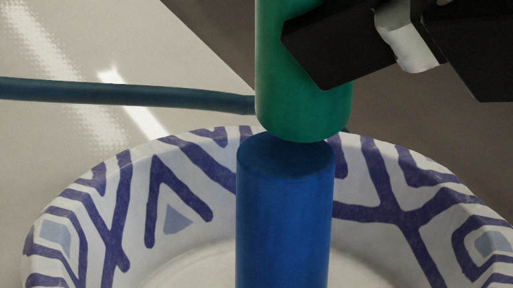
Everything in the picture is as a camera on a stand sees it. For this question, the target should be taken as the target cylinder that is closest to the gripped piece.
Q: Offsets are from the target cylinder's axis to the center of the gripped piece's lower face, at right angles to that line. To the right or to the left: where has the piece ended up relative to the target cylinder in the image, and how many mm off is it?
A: To the right, 4.6 mm

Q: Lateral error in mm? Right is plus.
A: 4.6 mm

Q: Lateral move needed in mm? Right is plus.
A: -4.6 mm

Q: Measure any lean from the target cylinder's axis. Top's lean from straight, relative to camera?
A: 14° toward the camera.

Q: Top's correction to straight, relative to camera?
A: 14° away from the camera.

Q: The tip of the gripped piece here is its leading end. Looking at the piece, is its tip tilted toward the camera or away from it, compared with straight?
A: away

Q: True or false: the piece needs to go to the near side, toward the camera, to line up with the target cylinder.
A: True

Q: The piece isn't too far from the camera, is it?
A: Yes, it is.
